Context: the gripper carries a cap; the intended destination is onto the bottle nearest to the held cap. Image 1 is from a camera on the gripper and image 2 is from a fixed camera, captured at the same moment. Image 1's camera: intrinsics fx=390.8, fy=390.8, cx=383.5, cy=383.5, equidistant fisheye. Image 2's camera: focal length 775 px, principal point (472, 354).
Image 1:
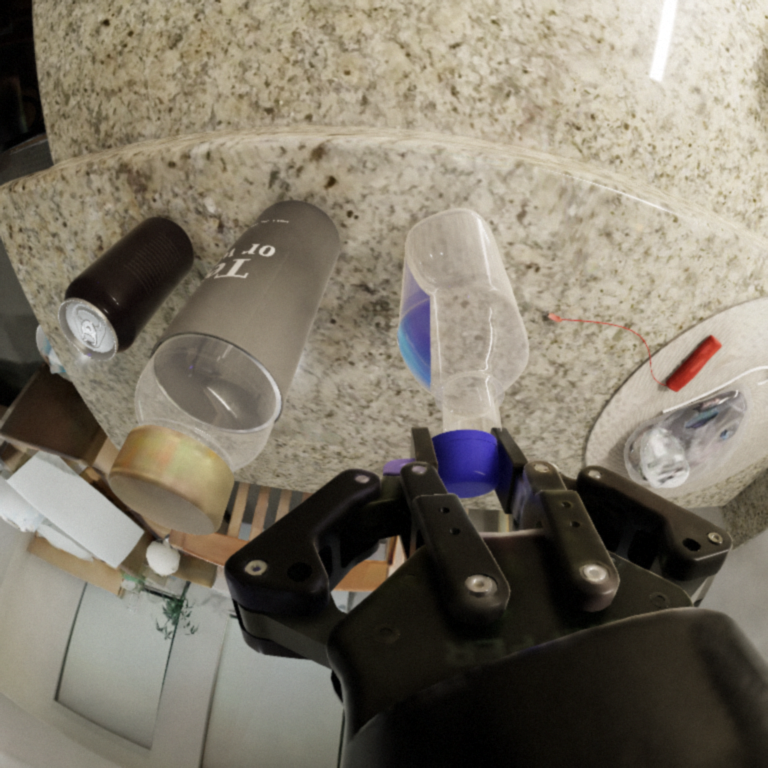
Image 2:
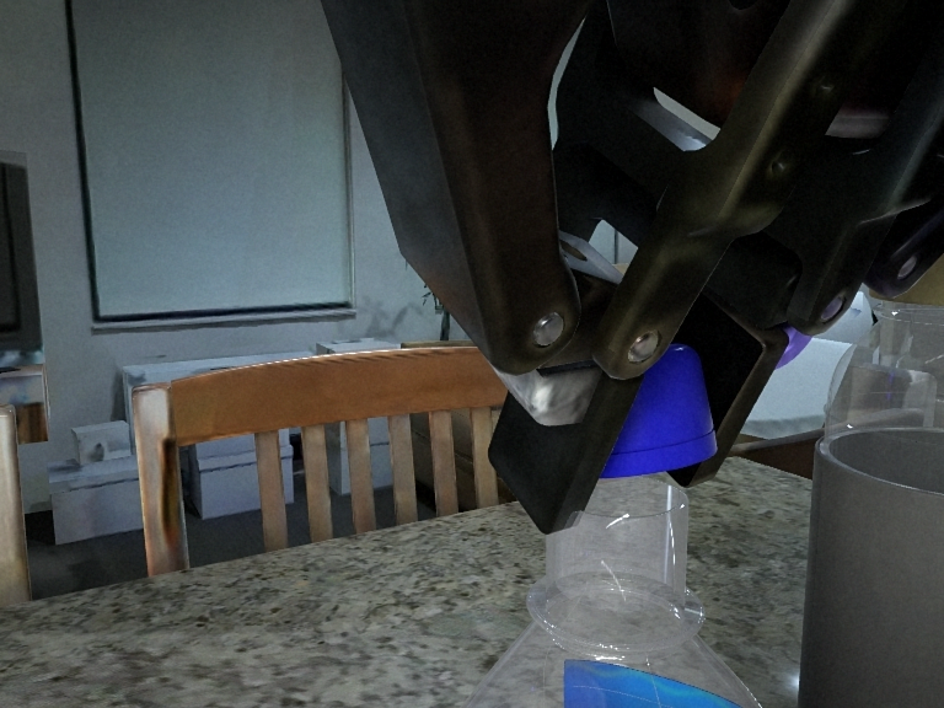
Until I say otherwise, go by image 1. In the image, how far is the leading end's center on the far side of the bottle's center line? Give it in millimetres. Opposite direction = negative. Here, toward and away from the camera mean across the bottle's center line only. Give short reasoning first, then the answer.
Image 1: leading end at (461, 444), bottle at (472, 433)
Image 2: leading end at (633, 460), bottle at (616, 494)
Let g be the gap along the axis, d the offset away from image 1's camera, and s the offset to the right in image 1
s ≈ -5.1 mm
In image 1 it looks 4.3 mm out along the axis: 0.8 g + 0.6 d + 0.01 s = 4.3
In image 2 it looks 2.9 mm across the axis (right is positive): -0.82 d - 0.57 s = 2.9
Solving: g = 5.4 mm, d = 0.0 mm
Answer: 0.0
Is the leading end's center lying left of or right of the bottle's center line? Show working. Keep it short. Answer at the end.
Leading end at (461, 444), bottle at (472, 433)
Gap along the axis ≈ 5.4 mm
Pushed straight on, it lands at (460, 434)
Its miss has a component of 11.9 px left
Scale that way ≈ 2.35 px/mm
Offset = 11.9 / 2.35 = 5.1 mm
Answer: left
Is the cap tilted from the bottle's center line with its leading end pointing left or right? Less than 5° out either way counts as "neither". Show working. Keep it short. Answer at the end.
Leading end at (461, 444)
10 mm back along its center line: (462, 467)
If it were straight, that would be at (462, 465)
The difference has a component of 0.3 px right
At about 2.47 px/mm, that's 0.3 / 2.47 = 0.1 mm
Its back end leans asin(0.1 / 10) = 1° that way, so its leading end points left
Answer: neither
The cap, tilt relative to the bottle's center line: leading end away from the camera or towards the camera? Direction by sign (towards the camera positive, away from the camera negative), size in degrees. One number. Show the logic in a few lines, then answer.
If it were straight, the cap would be seen about 55° from end-on
It's seen about 66° from end-on
Its back end leans 66 - 55 = 11° away from the camera, so its leading end points towards the camera
Answer: 11
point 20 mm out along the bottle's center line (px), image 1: (475, 473)
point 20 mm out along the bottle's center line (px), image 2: (619, 386)
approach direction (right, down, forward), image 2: [0.01, 0.99, 0.16]
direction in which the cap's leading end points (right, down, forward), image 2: [0.16, 0.99, 0.02]
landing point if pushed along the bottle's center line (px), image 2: (632, 488)
